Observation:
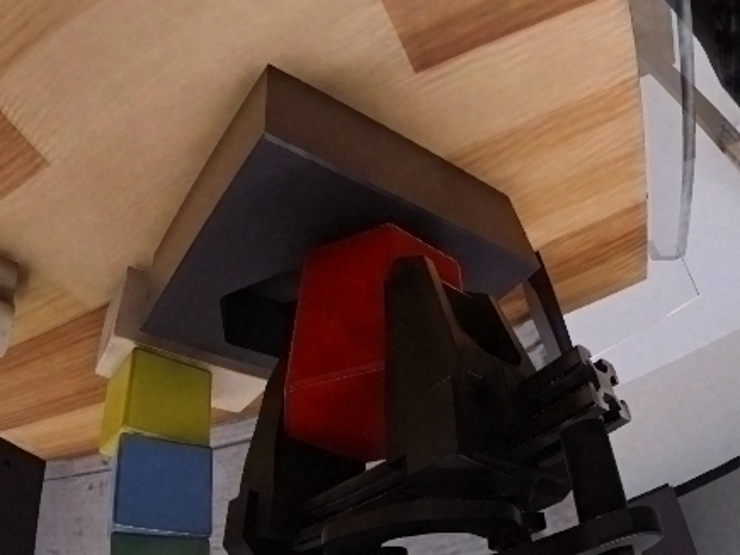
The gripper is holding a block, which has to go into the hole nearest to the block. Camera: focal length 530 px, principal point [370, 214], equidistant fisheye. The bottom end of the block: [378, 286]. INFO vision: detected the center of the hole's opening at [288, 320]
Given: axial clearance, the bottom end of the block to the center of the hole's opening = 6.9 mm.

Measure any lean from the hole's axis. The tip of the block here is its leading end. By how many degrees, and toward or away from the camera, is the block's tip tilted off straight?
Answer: 5 degrees, away from the camera.
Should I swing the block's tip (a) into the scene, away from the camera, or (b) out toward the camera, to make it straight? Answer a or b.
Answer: b
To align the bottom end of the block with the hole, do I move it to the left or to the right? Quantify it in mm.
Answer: 25 mm left
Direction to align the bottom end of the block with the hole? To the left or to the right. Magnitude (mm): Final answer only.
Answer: 25 mm left
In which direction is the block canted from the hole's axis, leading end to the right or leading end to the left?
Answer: right
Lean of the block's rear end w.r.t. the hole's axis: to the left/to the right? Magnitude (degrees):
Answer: 8° left
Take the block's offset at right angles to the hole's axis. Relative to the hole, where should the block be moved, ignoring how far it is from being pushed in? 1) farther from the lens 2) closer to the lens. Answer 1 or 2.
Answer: 1
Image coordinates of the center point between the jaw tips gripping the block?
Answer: [369, 332]
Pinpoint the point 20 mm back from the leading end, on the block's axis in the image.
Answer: [378, 348]
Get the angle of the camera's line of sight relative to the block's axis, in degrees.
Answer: 46
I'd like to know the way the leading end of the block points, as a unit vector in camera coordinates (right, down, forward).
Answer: [0.01, -0.61, 0.79]
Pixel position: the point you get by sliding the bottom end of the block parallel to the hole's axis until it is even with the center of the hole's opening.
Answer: [374, 266]
